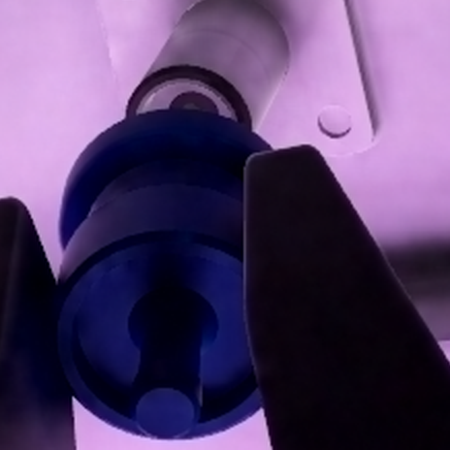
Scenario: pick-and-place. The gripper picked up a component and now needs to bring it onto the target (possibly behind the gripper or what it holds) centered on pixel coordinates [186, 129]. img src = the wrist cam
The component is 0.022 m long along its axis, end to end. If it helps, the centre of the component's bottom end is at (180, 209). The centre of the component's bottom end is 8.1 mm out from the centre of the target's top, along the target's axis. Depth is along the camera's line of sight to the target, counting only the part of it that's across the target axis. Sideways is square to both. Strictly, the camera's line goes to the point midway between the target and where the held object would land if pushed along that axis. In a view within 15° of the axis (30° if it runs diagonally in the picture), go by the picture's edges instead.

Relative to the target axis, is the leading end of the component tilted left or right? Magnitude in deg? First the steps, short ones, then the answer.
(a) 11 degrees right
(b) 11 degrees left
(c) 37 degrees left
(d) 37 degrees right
Leading end at (180, 209)
20 mm back along its center line: (167, 390)
If it were straight, that would be at (103, 355)
The difference has a component of 72.9 px right
At about 18.69 px/mm, that's 72.9 / 18.69 = 3.9 mm
Its tail end leans asin(3.9 / 20) = 11° that way, so its leading end points left
Final answer: b
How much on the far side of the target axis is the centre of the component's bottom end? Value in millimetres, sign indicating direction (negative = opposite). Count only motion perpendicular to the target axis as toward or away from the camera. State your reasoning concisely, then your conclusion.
Leading end at (180, 209), target at (186, 129)
Gap along the axis ≈ 8.1 mm
Pushed straight on, it lands at (206, 159)
Its miss has a component of 16.2 px away from the camera
Scale that way ≈ 14.16 px/mm
Offset = 16.2 / 14.16 = 1.1 mm
Final answer: 1.1
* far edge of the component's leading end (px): (129, 301)
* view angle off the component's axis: 29 degrees
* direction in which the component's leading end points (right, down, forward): [0.06, -0.34, 0.94]
